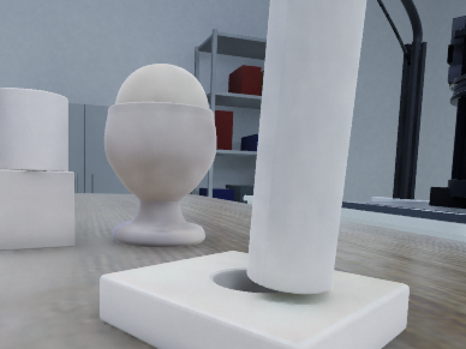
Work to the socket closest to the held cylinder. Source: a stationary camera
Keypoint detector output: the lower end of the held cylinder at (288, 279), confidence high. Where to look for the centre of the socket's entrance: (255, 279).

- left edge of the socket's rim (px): (213, 275)
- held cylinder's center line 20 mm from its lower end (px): (301, 167)
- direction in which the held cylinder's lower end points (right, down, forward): [-0.08, 0.98, 0.16]
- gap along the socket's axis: 2.3 mm
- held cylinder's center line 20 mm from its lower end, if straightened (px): (294, 166)
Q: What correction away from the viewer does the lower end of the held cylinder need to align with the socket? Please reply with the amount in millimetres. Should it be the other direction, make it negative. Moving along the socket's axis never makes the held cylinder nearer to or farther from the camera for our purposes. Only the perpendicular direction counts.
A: +7.2
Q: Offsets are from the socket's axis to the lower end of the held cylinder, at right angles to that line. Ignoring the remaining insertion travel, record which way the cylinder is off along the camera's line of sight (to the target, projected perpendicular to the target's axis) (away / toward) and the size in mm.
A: Toward, 7.2 mm
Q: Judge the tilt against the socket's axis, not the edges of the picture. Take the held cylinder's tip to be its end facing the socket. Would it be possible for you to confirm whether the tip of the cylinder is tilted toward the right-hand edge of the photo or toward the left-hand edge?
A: It is tilted toward the left-hand edge.
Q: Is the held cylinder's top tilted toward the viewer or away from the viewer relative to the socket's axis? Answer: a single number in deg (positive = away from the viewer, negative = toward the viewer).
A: -3
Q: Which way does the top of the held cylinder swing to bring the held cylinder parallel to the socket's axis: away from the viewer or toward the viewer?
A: away
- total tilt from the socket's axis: 5°
